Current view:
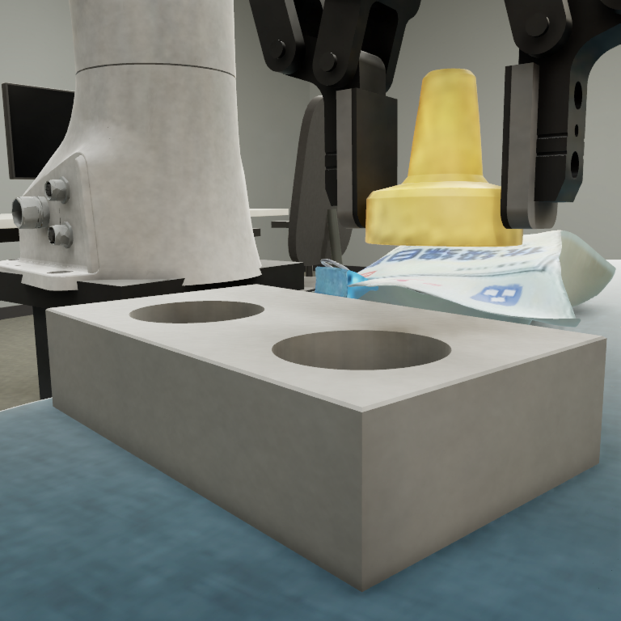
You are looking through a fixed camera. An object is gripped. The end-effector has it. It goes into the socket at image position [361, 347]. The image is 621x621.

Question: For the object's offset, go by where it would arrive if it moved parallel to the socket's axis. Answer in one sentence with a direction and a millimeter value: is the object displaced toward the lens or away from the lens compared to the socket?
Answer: It is displaced 27.1 mm away from the lens.

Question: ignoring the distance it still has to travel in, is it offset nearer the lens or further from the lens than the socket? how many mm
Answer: further from the lens, 27.1 mm

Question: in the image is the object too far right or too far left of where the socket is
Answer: too far right

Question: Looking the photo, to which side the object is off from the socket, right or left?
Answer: Right

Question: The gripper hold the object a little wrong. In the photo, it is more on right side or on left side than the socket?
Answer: Right side
